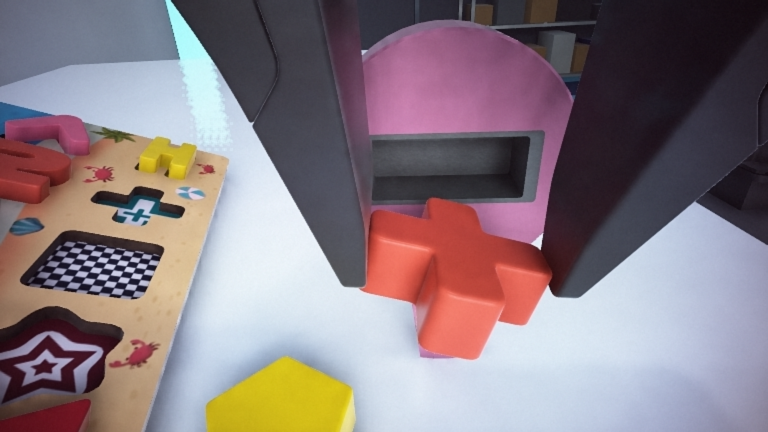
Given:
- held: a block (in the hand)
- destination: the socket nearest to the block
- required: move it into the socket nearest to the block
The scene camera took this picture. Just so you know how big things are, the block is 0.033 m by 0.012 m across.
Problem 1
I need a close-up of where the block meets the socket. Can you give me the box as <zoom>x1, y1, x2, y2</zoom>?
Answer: <zoom>290, 90, 610, 410</zoom>
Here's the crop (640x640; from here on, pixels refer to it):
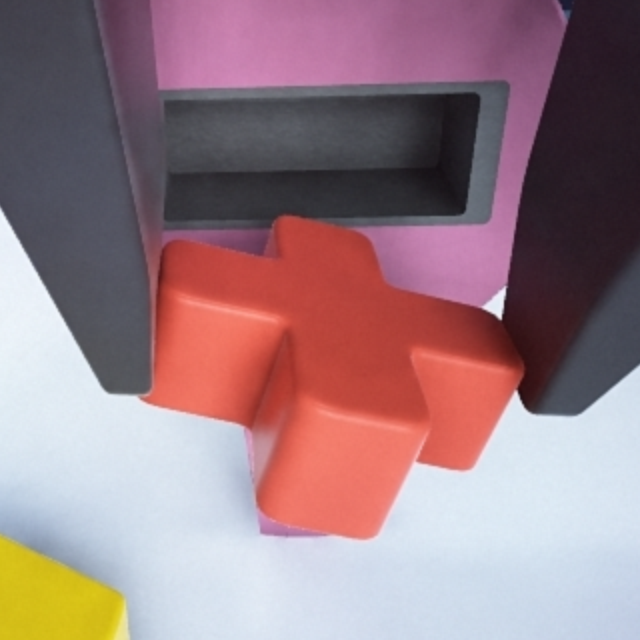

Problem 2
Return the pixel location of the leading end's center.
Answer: (306,268)

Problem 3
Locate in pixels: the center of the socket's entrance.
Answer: (314,159)

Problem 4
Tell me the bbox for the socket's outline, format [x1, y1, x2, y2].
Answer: [154, 92, 481, 221]

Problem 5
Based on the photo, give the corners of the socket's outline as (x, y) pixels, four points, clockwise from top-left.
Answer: (154,100), (481,92), (465,215), (161,221)

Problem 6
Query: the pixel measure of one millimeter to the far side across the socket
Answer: 8.0

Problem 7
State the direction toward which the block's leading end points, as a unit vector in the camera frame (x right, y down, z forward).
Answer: [0.04, -0.47, 0.88]

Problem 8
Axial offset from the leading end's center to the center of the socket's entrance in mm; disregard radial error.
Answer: 10.7 mm

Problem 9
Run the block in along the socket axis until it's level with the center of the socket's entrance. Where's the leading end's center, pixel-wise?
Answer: (297,223)

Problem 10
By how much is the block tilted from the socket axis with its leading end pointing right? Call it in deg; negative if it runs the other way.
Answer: 0

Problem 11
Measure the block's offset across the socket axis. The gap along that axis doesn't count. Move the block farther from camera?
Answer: No

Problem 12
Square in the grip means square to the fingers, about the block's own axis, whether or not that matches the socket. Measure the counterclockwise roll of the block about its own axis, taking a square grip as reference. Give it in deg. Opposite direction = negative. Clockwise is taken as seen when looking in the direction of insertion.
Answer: -11

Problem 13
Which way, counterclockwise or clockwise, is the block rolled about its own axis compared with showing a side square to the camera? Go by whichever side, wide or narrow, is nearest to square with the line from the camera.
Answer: Clockwise

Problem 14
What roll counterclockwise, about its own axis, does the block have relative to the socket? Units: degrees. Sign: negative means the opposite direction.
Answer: -16

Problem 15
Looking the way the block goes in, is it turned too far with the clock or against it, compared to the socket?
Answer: With it
